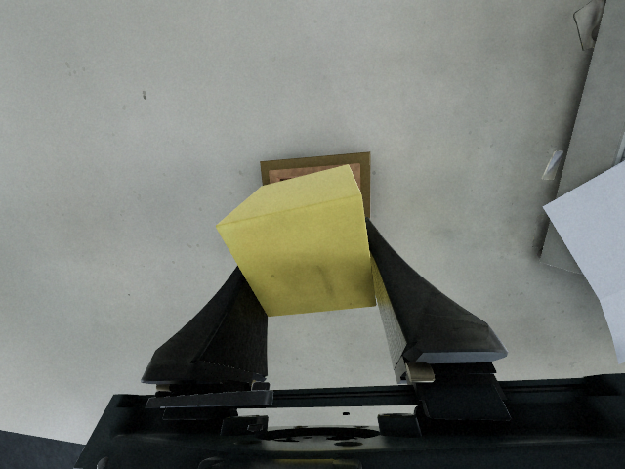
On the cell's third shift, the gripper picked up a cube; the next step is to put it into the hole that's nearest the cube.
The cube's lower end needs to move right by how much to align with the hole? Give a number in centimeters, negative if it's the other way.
0.01
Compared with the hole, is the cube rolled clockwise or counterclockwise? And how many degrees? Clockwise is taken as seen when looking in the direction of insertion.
counterclockwise, 9 deg
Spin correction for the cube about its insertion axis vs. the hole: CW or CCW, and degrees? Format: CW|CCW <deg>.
CW 9
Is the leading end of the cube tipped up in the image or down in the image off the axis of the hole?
up
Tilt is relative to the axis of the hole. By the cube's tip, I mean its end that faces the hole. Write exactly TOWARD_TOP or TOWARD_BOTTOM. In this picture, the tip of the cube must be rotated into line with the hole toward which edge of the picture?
TOWARD_BOTTOM
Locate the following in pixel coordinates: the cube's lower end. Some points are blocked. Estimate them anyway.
(314, 216)
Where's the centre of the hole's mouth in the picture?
(315, 212)
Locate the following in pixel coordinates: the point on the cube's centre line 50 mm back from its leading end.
(306, 259)
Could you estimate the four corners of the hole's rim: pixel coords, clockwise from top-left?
(276, 177), (352, 171), (354, 247), (283, 249)
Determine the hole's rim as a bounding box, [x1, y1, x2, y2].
[276, 171, 354, 249]
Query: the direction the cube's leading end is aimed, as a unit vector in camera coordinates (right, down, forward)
[0.09, -0.51, 0.86]
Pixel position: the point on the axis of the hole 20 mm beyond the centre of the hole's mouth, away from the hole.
(313, 214)
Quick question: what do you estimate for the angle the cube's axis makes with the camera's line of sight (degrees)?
25 deg
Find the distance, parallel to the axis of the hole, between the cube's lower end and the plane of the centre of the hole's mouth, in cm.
Unclear when looking along the axis: about 0.90 to 2.50 cm. A look from the side would settle it.
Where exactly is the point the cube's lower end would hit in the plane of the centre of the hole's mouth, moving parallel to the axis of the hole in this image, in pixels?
(315, 214)
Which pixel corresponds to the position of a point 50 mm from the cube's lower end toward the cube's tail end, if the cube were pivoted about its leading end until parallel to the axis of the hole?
(305, 226)
